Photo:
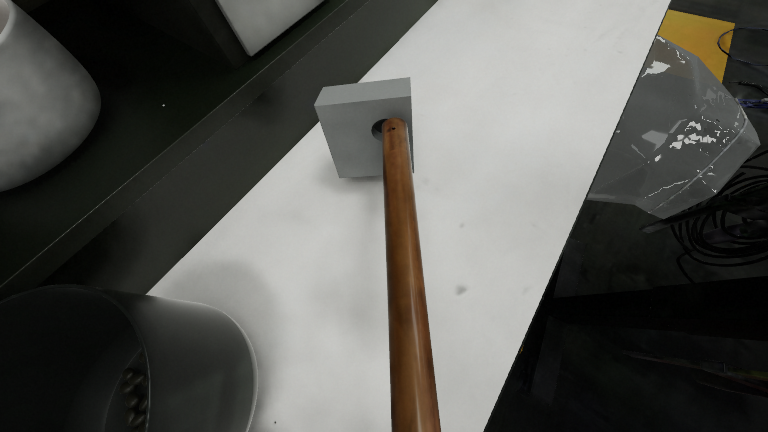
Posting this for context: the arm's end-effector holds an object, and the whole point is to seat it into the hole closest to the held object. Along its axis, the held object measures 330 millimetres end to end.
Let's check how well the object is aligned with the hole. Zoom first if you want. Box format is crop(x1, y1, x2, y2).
crop(340, 80, 450, 190)
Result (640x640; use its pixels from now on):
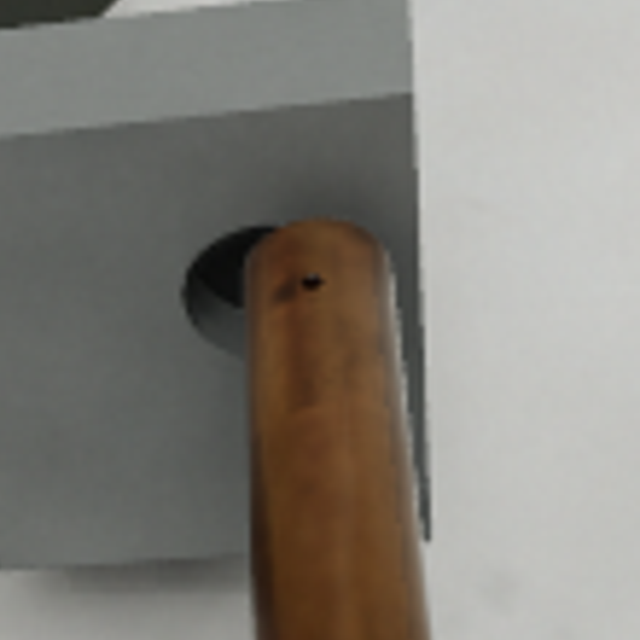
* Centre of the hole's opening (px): (273, 296)
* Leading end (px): (316, 262)
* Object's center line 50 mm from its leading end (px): (335, 550)
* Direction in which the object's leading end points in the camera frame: [-0.01, -0.76, 0.65]
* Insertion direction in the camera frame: [0.05, -0.76, 0.64]
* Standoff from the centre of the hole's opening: 2.3 mm
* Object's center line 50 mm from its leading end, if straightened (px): (304, 552)
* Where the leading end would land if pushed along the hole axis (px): (316, 251)

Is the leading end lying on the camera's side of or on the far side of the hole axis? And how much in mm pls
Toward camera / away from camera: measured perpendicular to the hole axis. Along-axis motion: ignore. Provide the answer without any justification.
Camera's side, 5.9 mm

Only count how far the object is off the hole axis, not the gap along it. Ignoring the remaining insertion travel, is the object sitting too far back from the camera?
No.

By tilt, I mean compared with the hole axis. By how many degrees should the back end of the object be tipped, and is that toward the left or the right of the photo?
3°, toward the left.
